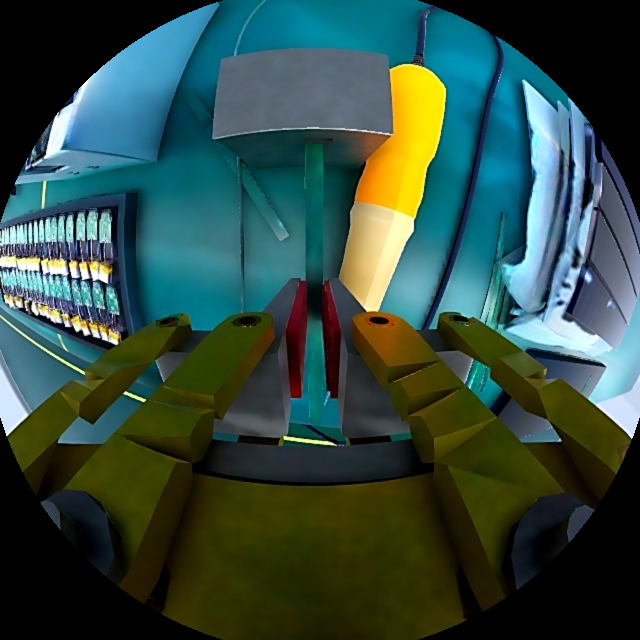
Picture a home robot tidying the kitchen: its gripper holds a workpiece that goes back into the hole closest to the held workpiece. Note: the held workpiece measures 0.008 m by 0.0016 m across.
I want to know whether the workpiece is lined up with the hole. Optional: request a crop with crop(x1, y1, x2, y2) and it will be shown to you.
crop(240, 110, 340, 210)
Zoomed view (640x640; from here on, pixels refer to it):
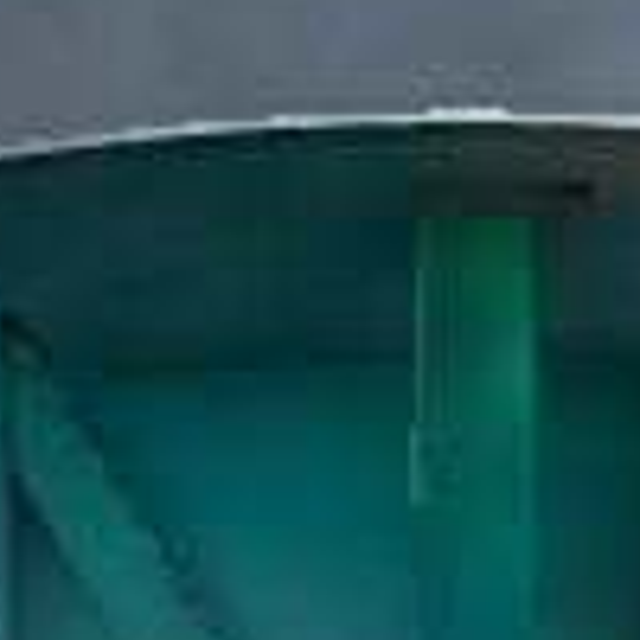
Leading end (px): (474, 217)
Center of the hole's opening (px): (501, 195)
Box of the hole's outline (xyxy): [400, 180, 603, 212]
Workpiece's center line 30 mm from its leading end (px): (473, 606)
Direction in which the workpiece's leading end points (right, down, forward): [0.00, -0.93, -0.36]
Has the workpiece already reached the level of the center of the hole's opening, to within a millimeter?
Yes
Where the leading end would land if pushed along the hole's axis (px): (474, 210)
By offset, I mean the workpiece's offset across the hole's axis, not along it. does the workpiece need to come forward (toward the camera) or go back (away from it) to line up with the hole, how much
forward, 3.6 mm
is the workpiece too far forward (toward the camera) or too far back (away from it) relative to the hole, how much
too far back, 3.6 mm
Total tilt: 5°
